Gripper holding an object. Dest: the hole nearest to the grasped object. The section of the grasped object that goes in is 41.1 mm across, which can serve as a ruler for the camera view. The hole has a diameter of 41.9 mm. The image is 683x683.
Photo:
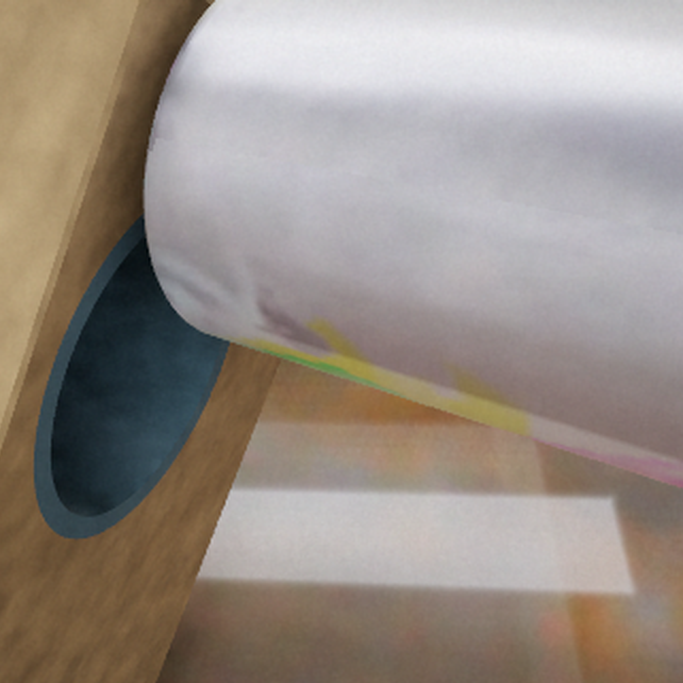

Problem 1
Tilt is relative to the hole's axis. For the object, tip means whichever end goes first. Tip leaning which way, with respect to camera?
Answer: Away from the camera.
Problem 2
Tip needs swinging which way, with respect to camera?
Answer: Toward the camera.
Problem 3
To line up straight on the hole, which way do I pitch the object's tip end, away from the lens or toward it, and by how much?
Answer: Toward the lens, 12°
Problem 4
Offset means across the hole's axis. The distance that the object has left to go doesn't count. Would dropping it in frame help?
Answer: Yes
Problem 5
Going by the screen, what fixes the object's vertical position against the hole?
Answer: Bring it lower
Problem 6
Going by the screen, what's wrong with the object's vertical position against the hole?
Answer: It's high
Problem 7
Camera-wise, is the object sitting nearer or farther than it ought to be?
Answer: nearer
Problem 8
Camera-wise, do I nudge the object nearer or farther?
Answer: farther
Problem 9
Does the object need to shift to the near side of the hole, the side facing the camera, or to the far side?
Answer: far
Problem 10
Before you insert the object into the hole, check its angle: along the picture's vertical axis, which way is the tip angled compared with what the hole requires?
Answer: Down
